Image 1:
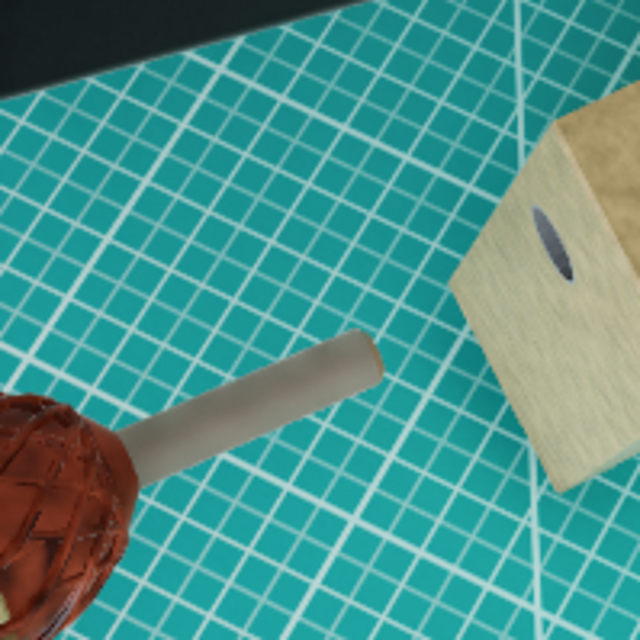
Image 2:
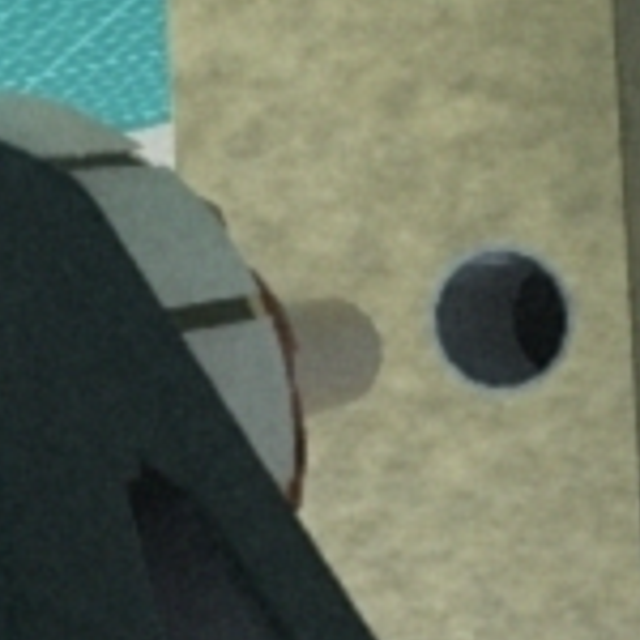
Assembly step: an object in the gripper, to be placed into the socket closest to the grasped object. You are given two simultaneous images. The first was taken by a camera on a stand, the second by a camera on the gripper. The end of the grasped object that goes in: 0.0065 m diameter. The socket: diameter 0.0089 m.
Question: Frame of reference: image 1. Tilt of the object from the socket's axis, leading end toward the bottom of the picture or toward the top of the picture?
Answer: Down

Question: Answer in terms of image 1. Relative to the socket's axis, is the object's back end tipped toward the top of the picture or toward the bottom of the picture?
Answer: Up

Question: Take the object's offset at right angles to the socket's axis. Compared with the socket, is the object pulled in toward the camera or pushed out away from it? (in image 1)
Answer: Pulled in

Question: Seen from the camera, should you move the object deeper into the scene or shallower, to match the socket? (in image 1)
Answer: Deeper

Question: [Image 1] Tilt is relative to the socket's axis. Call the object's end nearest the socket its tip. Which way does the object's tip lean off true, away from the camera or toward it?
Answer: Away

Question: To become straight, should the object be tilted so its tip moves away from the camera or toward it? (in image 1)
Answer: It should be tilted so its tip moves toward the camera.
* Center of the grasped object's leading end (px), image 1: (374, 352)
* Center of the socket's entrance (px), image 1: (553, 244)
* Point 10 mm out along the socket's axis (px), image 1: (472, 284)
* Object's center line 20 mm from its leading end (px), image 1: (202, 427)
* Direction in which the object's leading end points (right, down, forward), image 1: [0.87, -0.38, 0.31]
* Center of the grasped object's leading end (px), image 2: (334, 351)
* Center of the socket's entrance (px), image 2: (500, 319)
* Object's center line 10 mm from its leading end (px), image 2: (273, 364)
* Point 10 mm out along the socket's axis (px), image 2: (445, 320)
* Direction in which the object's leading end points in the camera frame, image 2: [0.48, -0.07, 0.88]
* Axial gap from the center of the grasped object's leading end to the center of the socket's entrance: 23 mm
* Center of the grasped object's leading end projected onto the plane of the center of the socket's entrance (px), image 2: (471, 345)
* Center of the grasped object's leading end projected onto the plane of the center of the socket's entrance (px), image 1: (564, 258)

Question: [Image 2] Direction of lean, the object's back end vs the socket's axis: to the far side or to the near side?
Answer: Near side

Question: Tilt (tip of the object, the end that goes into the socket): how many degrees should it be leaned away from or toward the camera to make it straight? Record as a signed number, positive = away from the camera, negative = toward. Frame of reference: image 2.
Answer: -3°

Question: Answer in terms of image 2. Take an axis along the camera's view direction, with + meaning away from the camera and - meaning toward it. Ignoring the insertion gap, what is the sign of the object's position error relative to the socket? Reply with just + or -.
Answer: +

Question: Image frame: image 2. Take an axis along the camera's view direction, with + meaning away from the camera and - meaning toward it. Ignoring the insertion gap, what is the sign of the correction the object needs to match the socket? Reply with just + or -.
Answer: -

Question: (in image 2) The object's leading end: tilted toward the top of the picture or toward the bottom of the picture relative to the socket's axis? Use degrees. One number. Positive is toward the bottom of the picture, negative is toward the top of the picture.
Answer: -4
